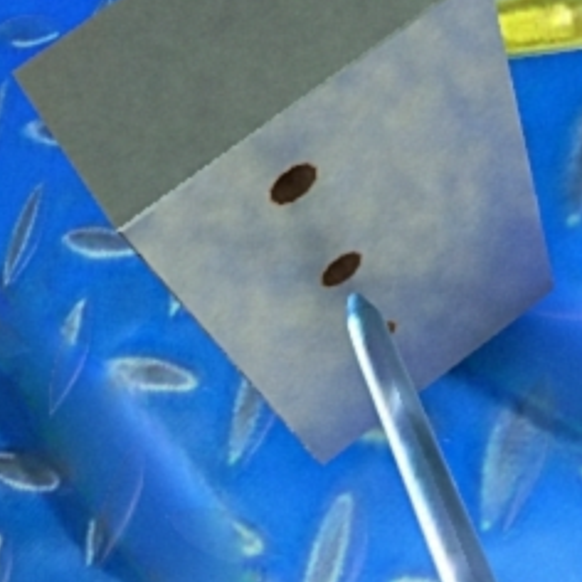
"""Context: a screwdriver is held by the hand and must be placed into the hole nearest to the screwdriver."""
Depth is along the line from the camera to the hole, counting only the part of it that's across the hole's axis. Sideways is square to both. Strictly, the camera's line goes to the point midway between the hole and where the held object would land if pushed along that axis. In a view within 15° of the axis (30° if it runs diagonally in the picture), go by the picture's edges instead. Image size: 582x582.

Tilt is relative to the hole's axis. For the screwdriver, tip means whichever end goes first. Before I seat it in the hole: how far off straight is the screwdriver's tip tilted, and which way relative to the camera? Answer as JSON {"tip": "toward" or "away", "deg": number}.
{"tip": "away", "deg": 23}
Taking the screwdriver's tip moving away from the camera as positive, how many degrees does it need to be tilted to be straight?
-23°
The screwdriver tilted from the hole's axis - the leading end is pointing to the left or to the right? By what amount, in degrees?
Right, 10°
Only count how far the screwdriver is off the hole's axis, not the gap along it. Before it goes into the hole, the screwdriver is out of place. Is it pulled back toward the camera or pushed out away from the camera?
Pushed out
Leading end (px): (354, 297)
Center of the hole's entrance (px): (341, 269)
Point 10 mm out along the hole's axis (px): (377, 313)
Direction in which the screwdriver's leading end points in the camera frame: [-0.22, -0.52, 0.82]
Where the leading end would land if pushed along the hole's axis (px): (350, 292)
